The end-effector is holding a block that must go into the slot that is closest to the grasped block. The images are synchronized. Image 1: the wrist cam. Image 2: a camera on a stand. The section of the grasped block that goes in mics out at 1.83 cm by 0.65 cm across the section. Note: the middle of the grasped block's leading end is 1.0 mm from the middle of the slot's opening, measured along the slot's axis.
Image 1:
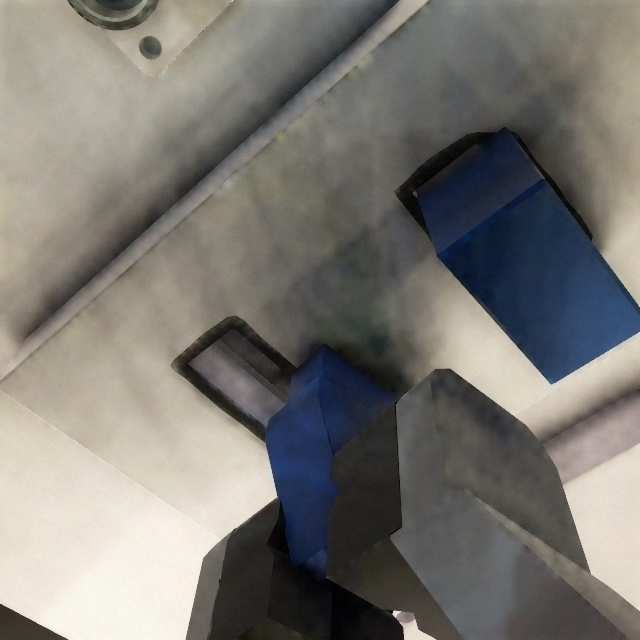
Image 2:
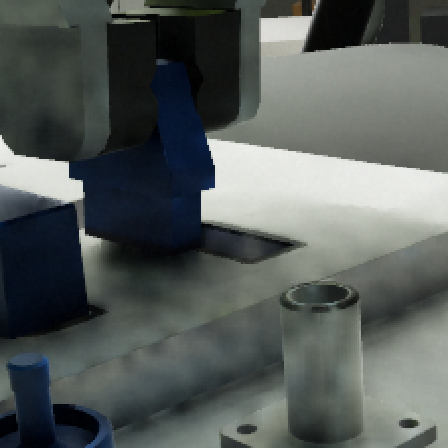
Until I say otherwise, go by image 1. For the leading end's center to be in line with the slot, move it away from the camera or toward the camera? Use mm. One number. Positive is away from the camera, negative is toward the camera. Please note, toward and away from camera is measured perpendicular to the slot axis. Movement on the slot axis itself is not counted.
0.2
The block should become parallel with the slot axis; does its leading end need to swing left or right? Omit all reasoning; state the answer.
left
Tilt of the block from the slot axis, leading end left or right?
right
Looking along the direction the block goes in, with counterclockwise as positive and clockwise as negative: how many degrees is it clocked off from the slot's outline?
9°
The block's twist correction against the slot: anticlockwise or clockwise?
The twist correction is clockwise.
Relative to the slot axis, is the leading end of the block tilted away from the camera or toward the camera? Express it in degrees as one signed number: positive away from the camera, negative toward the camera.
-1
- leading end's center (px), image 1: (362, 396)
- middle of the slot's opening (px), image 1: (265, 394)
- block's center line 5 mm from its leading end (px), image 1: (361, 422)
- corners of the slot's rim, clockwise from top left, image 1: (183, 365), (233, 326), (342, 422), (294, 454)
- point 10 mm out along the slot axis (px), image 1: (261, 448)
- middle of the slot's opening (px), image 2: (225, 239)
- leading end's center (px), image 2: (141, 240)
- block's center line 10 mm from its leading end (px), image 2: (140, 174)
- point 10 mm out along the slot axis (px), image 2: (220, 174)
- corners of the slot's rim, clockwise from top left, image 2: (159, 235), (203, 222), (296, 244), (251, 259)
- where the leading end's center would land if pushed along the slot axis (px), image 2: (142, 246)
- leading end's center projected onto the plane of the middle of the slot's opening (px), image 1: (361, 391)
